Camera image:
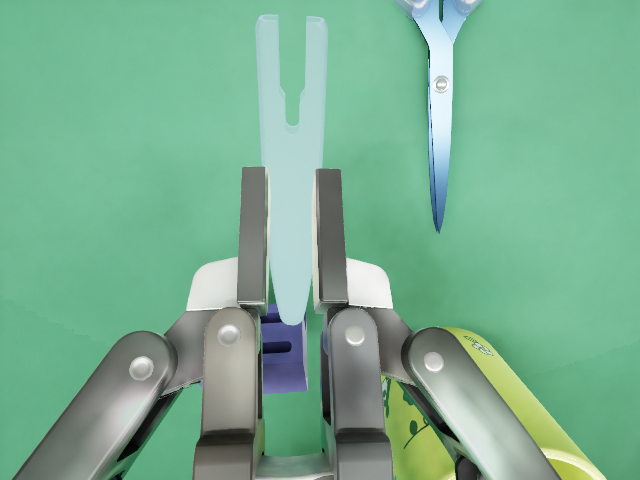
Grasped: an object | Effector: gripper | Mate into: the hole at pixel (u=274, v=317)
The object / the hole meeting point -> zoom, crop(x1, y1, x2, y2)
crop(230, 250, 360, 380)
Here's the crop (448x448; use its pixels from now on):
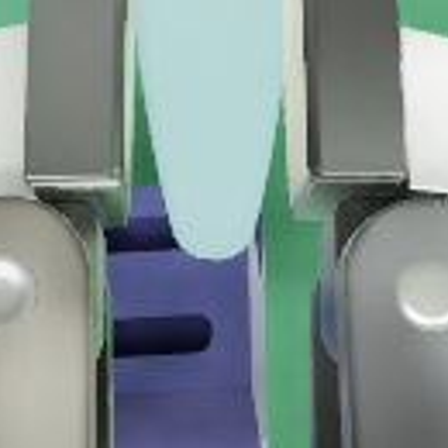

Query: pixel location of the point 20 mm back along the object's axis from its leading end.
(213,146)

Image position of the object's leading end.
(213,253)

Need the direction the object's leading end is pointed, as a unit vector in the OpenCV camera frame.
[-0.05, 0.74, 0.67]

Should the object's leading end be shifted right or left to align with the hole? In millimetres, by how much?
6.6 mm left

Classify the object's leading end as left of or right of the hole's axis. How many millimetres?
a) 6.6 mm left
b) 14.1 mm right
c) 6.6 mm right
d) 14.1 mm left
c

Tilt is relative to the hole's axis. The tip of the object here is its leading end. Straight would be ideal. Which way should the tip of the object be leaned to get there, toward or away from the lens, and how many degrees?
Away from the lens, 4°

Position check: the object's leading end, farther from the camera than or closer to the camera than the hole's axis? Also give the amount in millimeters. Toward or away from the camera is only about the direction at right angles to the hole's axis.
7.6 mm closer

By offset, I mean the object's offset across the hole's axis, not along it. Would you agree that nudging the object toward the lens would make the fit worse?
Yes

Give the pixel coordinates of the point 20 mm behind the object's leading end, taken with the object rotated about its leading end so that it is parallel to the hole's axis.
(197,159)

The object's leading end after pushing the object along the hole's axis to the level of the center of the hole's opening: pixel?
(217,272)

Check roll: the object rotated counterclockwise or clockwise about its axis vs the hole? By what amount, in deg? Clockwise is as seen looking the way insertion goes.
2 degrees clockwise

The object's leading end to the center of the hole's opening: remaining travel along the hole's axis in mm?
4.7 mm

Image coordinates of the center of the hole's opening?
(154,233)

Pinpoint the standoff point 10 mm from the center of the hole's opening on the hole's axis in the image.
(144,190)

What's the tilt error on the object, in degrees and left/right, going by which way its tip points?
6° left

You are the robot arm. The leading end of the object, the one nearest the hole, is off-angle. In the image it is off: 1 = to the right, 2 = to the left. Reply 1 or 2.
2
